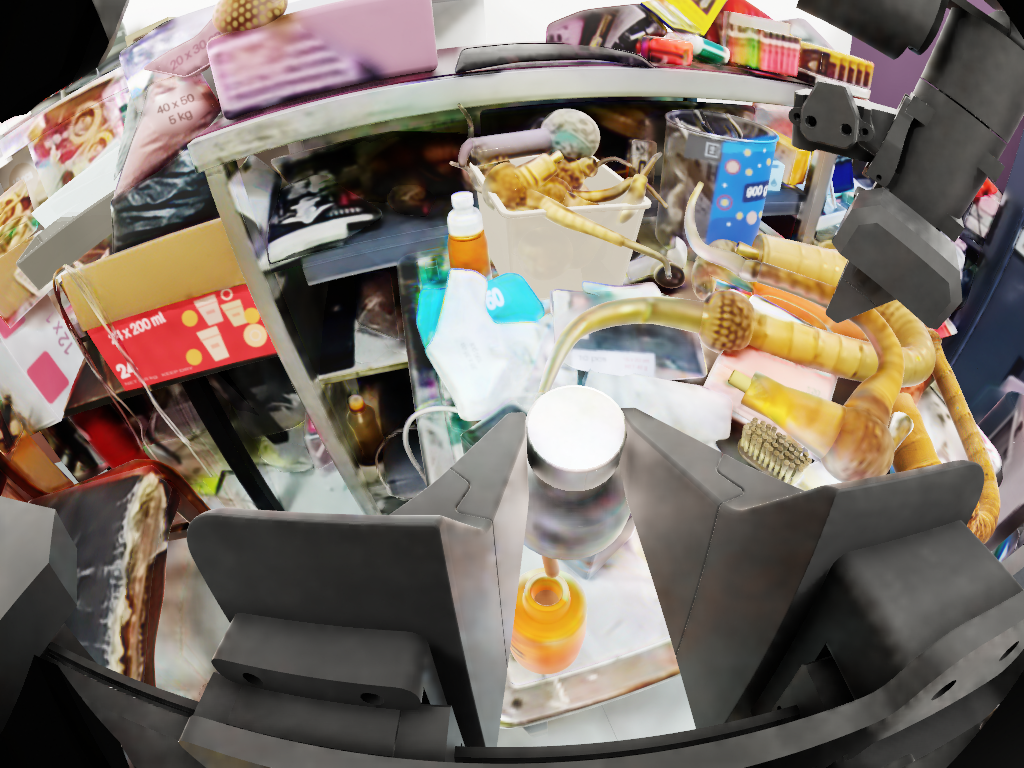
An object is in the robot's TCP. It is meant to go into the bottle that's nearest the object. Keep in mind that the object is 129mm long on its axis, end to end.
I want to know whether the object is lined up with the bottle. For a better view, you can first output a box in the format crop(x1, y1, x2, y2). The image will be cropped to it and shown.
crop(510, 520, 620, 630)
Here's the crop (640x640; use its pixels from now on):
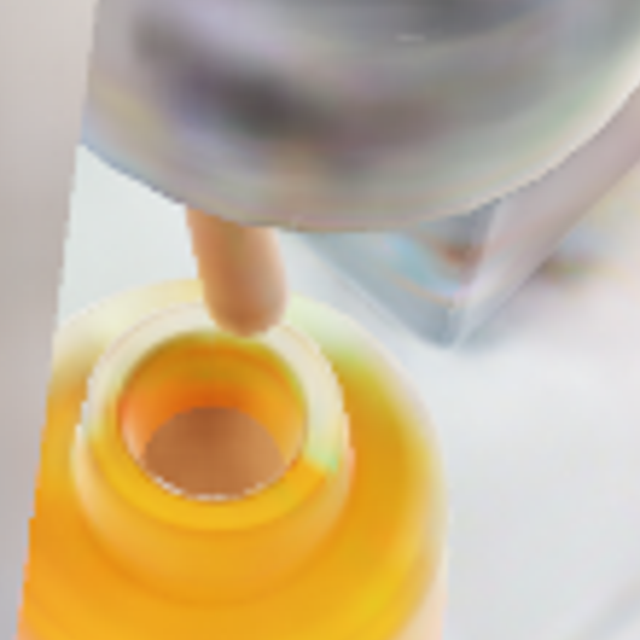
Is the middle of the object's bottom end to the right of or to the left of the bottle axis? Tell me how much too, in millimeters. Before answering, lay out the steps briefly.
Lower end at [246, 298], bottle at [214, 412]
Gap along the axis ≈ 6.3 mm
Pushed straight in, it lands at [245, 328]
Its miss has a component of 27.6 px right
Scale that way ≈ 12.5 px/mm
Offset = 27.6 / 12.5 = 2.2 mm
Answer: 2.2 mm right
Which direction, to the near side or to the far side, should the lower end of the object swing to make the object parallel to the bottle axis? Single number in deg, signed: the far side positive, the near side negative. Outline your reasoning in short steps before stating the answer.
If it were straight, the object would be seen about 22° from end-on
It's seen about 15° from end-on
Its tail end leans 22 - 15 = 7° to the near side, so its lower end points to the far side
Answer: -7
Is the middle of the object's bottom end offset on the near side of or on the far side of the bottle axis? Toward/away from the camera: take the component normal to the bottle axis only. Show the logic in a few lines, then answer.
Lower end at [246, 298], bottle at [214, 412]
Gap along the axis ≈ 6.3 mm
Pushed straight in, it lands at [245, 328]
Its miss has a component of 85.6 px to the far side
Scale that way ≈ 11.35 px/mm
Offset = 85.6 / 11.35 = 7.5 mm
Answer: far side
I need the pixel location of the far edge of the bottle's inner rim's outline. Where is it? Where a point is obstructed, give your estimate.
[217, 329]
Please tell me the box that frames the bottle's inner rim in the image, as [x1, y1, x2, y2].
[122, 331, 305, 497]
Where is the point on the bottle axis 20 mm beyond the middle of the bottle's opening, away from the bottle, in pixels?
[216, 321]
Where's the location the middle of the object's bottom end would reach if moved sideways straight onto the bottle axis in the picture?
[214, 385]
